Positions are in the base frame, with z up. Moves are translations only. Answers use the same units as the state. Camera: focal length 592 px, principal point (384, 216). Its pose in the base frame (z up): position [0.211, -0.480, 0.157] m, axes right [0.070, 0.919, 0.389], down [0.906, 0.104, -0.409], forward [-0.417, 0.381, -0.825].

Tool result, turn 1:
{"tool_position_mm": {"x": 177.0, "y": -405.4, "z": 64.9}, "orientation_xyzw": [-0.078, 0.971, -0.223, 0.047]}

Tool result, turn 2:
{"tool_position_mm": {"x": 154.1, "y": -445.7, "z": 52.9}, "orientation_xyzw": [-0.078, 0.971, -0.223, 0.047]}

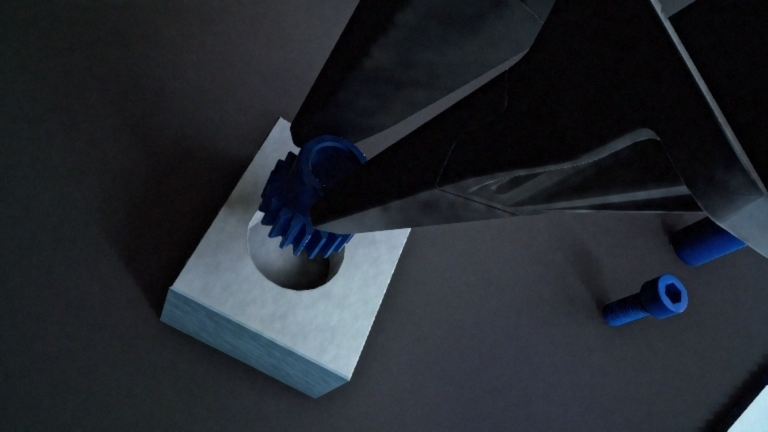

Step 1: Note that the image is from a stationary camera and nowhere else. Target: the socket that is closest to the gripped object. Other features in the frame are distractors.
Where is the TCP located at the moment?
{"x": 154.1, "y": -445.7, "z": 52.9}
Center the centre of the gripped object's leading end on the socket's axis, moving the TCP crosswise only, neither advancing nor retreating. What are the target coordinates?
{"x": 155.0, "y": -444.1, "z": 52.9}
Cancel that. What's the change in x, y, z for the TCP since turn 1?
{"x": -22.9, "y": -40.3, "z": -12.0}
